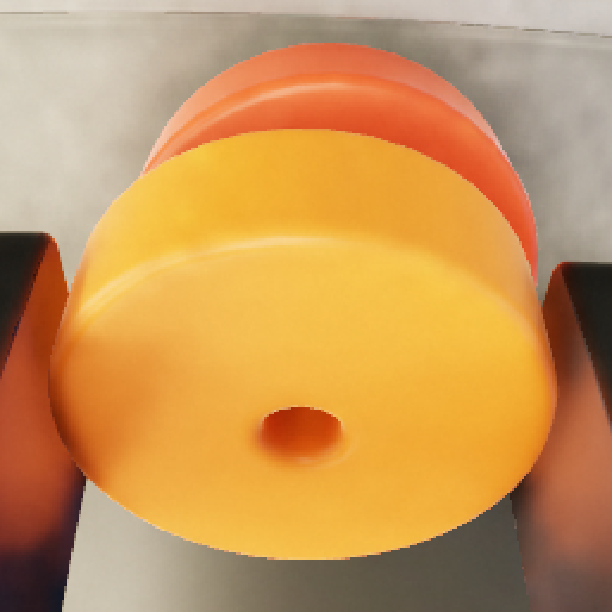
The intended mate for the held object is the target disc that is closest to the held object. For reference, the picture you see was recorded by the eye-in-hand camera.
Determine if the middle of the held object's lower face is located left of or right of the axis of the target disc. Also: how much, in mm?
2 mm left

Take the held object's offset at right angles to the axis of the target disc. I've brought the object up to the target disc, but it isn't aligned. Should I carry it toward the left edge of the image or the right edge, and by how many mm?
The right edge, 2 mm

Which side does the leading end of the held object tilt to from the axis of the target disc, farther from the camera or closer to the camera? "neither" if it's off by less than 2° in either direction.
closer

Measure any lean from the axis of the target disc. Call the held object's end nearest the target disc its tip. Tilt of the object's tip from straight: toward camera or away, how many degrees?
Toward, 13°

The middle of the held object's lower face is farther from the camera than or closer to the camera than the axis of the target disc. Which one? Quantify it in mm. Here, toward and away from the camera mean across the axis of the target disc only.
0 mm
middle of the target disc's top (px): (329, 287)
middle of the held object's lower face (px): (304, 316)
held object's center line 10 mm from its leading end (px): (301, 421)
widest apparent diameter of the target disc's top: 426 px
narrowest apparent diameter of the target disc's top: 371 px
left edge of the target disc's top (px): (115, 285)
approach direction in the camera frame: [-0.01, -0.45, 0.89]
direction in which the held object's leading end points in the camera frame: [-0.01, -0.64, 0.77]
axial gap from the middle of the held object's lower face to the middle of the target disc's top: 4 mm
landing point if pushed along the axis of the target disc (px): (305, 290)
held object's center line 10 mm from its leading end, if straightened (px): (301, 396)
